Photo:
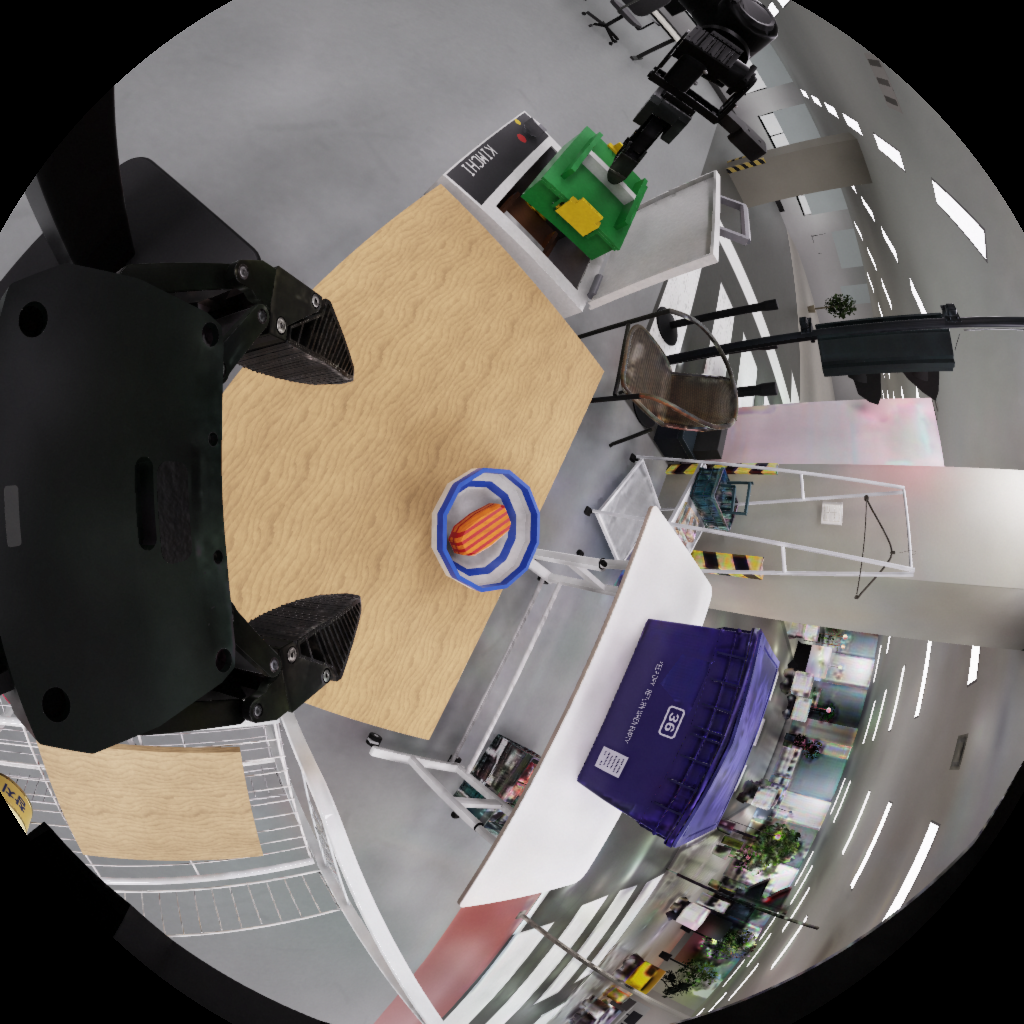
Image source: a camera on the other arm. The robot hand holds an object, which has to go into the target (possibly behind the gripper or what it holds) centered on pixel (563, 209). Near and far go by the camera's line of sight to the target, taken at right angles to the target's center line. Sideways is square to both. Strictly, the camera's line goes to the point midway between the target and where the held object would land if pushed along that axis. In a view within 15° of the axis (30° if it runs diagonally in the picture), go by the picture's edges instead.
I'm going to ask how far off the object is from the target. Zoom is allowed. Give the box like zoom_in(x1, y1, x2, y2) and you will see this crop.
zoom_in(440, 90, 710, 360)
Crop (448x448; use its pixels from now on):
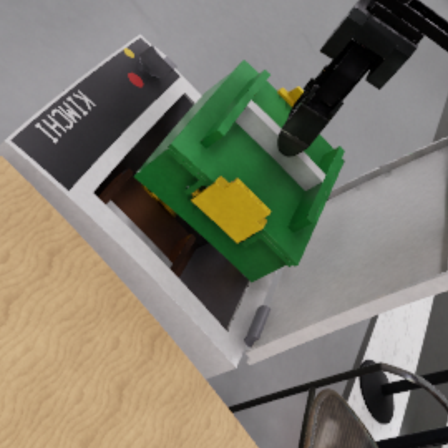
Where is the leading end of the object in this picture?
(227, 179)
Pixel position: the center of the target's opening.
(205, 197)
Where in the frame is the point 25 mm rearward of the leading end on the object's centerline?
(244, 167)
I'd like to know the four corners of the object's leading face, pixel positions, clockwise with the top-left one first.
(204, 92), (300, 184), (251, 282), (133, 177)
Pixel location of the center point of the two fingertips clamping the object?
(280, 151)
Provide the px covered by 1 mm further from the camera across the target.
0.5
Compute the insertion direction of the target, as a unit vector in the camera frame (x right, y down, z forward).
[-0.65, -0.04, 0.76]
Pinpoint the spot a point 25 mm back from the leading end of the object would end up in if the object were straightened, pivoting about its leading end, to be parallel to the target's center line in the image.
(247, 168)
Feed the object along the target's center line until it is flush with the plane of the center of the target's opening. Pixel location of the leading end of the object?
(211, 187)
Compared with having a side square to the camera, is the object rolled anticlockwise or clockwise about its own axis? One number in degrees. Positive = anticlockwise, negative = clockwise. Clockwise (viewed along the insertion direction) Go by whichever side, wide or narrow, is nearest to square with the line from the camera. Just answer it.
13
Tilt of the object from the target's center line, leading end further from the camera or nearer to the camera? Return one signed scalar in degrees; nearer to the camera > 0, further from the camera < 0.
-7
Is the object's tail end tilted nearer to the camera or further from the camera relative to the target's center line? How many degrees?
nearer, 7 deg
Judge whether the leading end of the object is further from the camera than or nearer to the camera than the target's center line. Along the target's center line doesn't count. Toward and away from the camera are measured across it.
further
